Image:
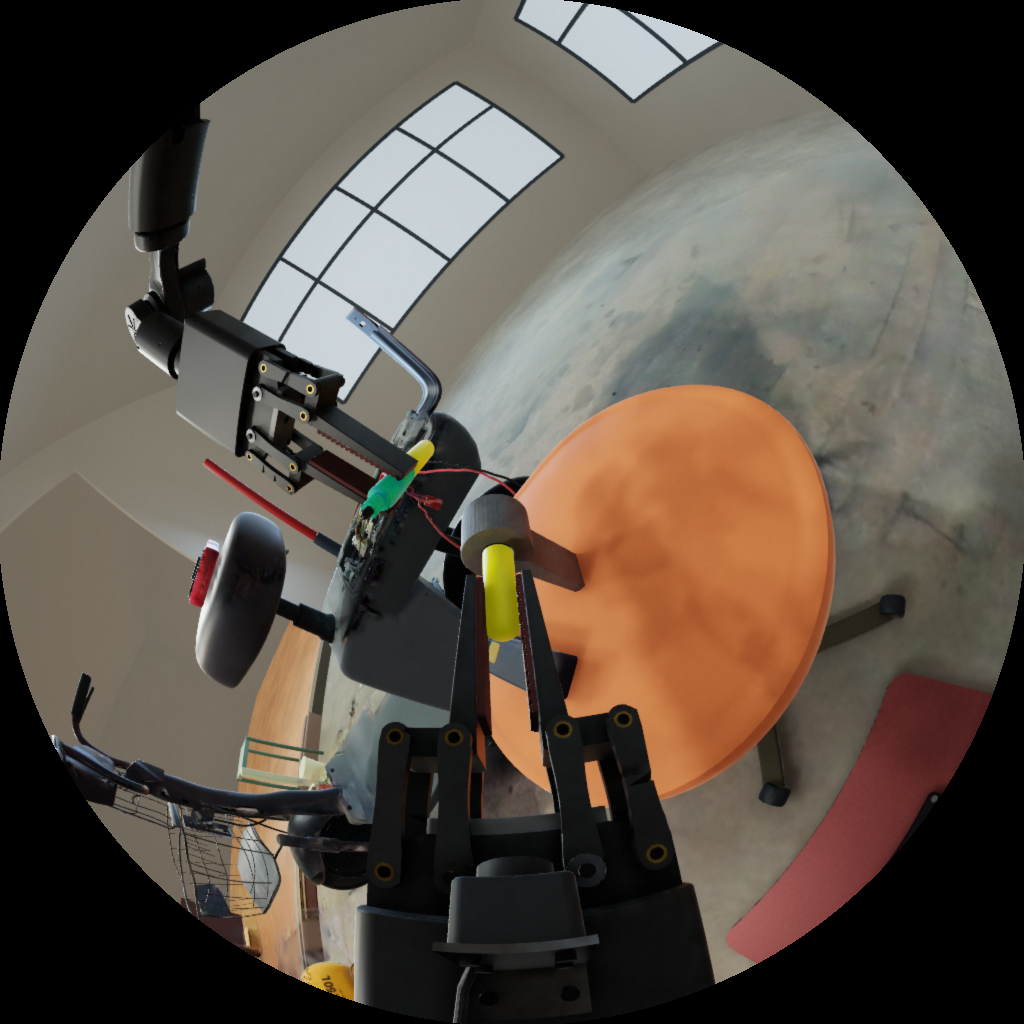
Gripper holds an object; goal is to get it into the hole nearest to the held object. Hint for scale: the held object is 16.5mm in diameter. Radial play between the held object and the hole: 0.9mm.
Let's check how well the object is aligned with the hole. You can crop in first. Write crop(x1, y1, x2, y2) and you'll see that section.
crop(410, 510, 590, 690)
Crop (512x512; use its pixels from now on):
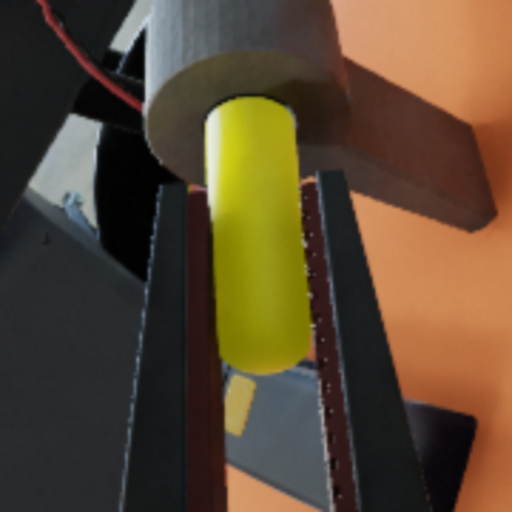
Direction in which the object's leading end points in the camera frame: [-0.08, -0.70, 0.71]
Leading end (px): (249, 124)
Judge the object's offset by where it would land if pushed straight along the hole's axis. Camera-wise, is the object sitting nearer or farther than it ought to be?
nearer
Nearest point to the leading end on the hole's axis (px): (250, 142)
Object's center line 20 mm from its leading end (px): (255, 212)
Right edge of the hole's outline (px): (296, 123)
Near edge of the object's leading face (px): (247, 95)
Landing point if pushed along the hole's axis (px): (248, 109)
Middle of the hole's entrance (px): (249, 127)
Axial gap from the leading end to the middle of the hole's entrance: 4.0 mm
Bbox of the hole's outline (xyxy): [201, 93, 296, 158]
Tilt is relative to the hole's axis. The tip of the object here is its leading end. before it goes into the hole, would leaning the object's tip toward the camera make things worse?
yes
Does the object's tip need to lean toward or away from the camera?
It needs to lean away from the camera.
